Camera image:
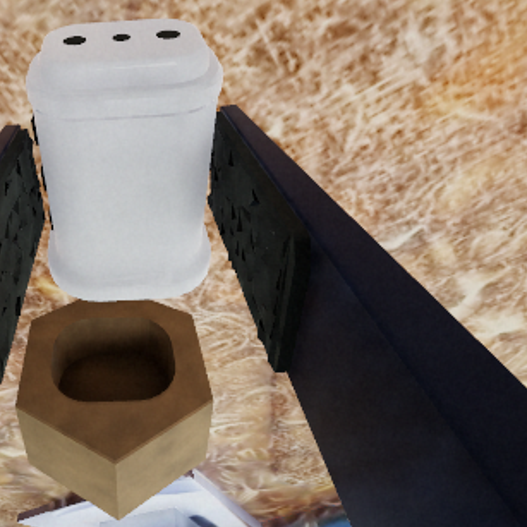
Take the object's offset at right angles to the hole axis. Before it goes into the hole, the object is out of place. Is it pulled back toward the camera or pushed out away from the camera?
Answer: Pulled back
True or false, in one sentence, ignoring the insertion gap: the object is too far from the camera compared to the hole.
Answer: False, it is not too far from the camera.
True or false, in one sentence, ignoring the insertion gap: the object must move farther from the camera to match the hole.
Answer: True, it must move farther from the camera.
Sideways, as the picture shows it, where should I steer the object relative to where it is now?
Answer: Further left
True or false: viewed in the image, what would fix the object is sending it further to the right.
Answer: False
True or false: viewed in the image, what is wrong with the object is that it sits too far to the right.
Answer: True
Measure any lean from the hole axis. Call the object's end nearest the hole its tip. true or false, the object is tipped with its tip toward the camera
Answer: false
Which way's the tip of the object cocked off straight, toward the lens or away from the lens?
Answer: Away
